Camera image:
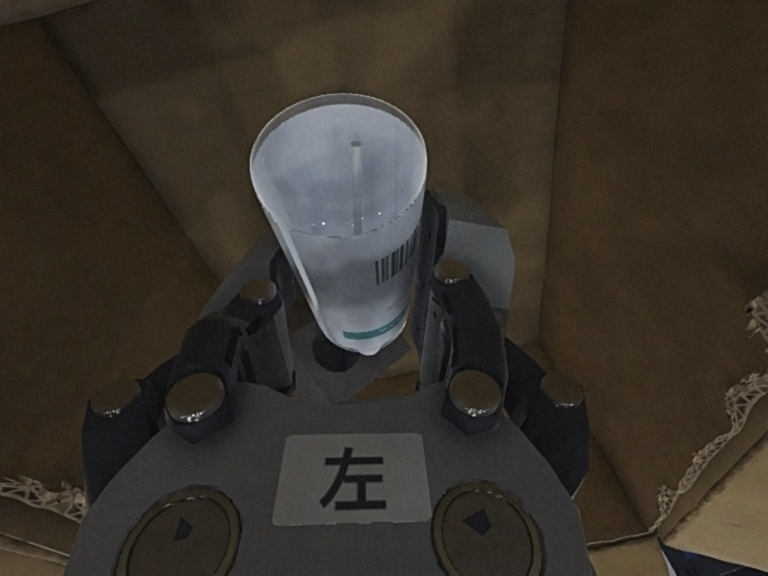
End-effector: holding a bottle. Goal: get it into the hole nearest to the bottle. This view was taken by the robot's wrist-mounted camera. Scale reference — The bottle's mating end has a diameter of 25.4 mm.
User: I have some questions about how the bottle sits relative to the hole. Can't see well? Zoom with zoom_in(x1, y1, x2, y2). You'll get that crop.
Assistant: zoom_in(260, 180, 530, 450)
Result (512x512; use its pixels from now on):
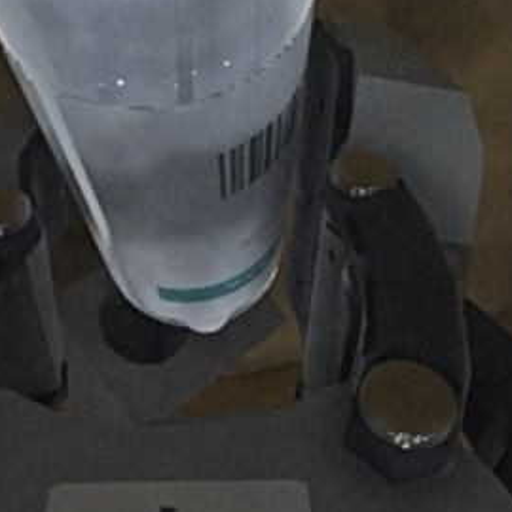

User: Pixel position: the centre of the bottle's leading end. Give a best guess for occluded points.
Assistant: (205, 308)

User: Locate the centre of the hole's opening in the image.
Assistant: (145, 318)

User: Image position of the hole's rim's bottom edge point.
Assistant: (142, 364)

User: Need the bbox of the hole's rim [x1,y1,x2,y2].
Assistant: [98, 274, 189, 364]

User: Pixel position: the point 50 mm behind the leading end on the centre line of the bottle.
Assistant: (195, 241)

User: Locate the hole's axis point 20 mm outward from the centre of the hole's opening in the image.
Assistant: (165, 293)

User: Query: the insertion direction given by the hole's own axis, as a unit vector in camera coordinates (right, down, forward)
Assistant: [-0.37, 0.46, 0.81]

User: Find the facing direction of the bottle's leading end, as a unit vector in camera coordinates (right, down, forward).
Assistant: [0.01, 0.43, 0.90]

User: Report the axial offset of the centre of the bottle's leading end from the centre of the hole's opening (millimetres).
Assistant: 6.3 mm

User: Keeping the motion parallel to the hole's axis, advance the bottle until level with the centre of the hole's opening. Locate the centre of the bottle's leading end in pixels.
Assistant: (198, 315)

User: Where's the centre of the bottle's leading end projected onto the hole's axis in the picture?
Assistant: (151, 310)

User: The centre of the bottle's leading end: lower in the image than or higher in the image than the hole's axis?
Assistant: Higher

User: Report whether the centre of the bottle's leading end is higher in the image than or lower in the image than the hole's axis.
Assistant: Higher

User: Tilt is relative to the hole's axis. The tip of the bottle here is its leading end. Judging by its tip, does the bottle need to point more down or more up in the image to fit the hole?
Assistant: down

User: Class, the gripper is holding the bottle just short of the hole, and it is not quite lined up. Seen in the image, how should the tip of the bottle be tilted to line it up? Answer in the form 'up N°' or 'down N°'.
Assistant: down 4°

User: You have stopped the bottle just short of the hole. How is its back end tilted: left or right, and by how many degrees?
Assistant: Left, 22°
